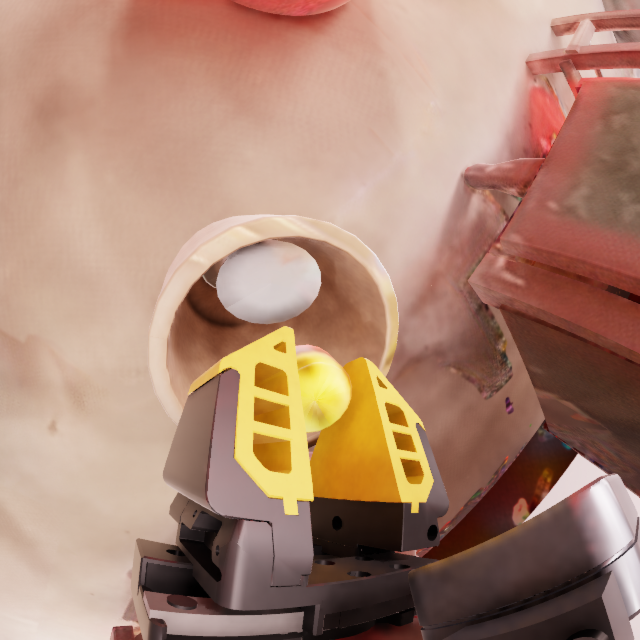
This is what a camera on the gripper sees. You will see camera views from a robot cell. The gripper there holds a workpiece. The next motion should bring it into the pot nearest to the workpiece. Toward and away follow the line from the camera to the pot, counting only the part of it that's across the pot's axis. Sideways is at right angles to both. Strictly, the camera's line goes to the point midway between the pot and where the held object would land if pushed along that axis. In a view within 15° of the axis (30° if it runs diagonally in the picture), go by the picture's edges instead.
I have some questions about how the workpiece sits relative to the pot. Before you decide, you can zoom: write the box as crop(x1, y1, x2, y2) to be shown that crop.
crop(50, 240, 440, 630)
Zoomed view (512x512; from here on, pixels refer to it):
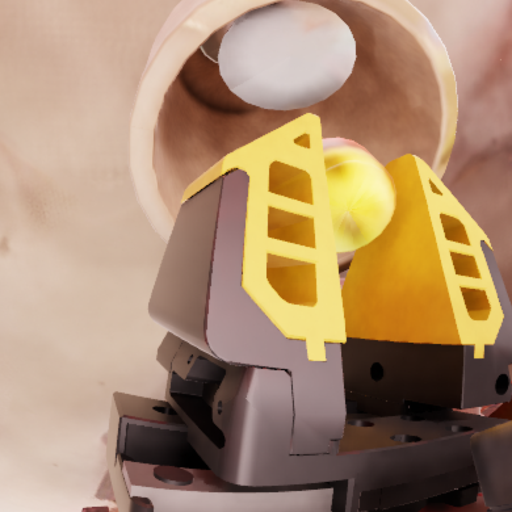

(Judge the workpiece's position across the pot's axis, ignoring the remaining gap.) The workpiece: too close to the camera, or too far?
Too close

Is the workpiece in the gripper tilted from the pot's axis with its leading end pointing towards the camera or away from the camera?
Away

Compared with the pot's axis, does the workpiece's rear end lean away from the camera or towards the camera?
Towards

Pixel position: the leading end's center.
[330, 184]

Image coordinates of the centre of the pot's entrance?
[312, 154]

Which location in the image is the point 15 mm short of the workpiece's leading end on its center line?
[345, 207]

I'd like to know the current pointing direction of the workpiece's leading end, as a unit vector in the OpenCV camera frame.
[-0.32, -0.25, 0.91]

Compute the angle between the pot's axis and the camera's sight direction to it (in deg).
33°

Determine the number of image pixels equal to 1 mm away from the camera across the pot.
2.4

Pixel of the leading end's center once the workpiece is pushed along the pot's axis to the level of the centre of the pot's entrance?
[307, 152]

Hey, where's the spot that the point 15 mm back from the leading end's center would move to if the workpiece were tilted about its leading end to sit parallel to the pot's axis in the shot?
[349, 211]
